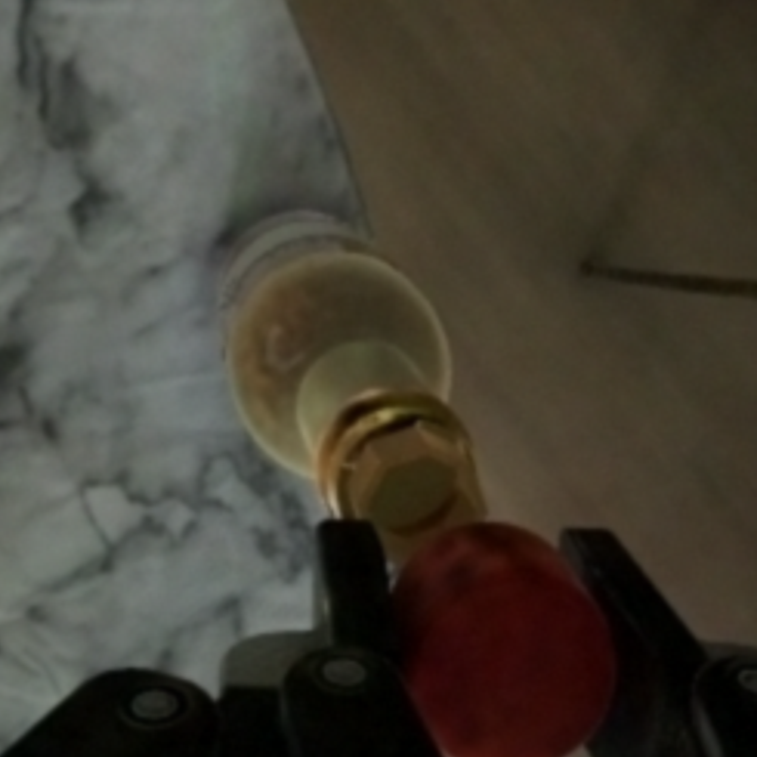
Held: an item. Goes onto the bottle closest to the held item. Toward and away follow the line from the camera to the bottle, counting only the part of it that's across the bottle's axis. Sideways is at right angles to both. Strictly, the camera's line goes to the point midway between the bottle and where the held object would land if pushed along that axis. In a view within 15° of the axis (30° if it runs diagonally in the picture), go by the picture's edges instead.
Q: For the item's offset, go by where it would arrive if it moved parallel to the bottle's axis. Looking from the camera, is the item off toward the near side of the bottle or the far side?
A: Far side
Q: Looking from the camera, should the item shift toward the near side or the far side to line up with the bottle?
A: Near side
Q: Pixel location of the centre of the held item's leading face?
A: (483, 618)
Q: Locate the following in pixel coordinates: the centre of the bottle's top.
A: (422, 509)
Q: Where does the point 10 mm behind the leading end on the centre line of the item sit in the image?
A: (505, 659)
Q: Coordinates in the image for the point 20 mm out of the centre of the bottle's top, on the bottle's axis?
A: (453, 563)
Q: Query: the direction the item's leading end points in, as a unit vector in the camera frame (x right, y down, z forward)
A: [-0.07, -0.14, 0.99]
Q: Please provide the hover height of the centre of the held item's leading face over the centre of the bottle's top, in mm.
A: 33
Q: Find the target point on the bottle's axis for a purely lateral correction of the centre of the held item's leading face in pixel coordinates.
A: (477, 606)
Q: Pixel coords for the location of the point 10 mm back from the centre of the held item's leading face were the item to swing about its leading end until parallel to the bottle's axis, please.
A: (506, 657)
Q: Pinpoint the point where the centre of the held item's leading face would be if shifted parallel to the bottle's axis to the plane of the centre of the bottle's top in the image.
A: (427, 520)
